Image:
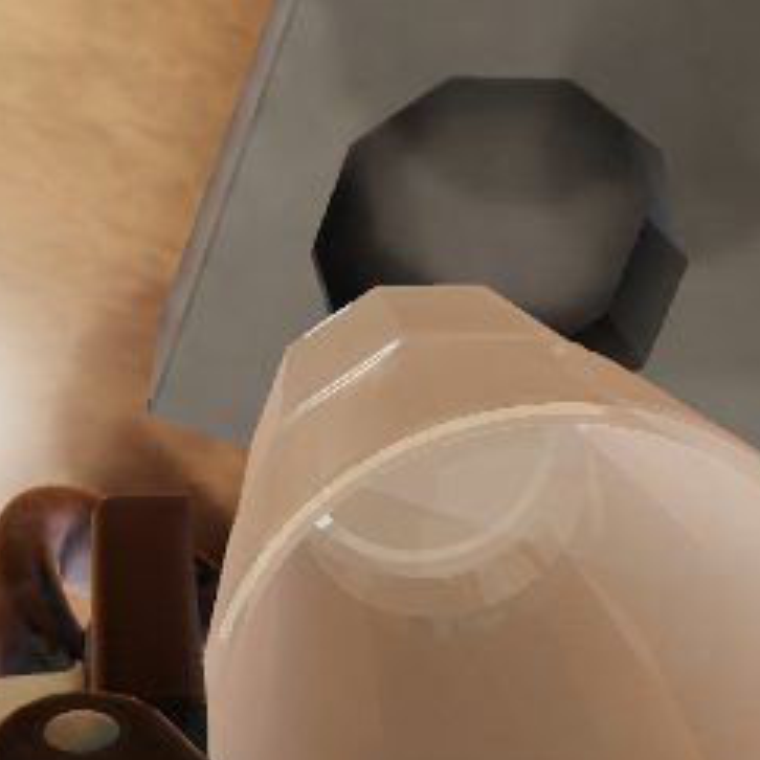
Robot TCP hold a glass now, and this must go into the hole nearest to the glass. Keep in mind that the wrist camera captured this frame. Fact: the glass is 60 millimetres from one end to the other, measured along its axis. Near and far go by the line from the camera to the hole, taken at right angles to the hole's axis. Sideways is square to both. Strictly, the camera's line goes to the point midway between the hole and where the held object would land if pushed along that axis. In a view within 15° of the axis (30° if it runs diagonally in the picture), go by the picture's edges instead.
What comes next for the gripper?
Swing the glass's tail end 5.3° toward the viewer, pivoting on its leading end. Shift the glass 16 mm to the right and 2 mm toward the viewer. Then slide it straight in.
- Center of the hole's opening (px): (499, 257)
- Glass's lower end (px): (420, 435)
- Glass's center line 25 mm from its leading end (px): (461, 534)
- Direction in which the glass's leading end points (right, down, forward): [-0.05, -0.34, 0.94]
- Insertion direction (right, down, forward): [0.02, -0.27, 0.96]
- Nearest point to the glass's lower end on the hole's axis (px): (558, 359)
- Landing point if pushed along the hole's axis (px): (386, 320)
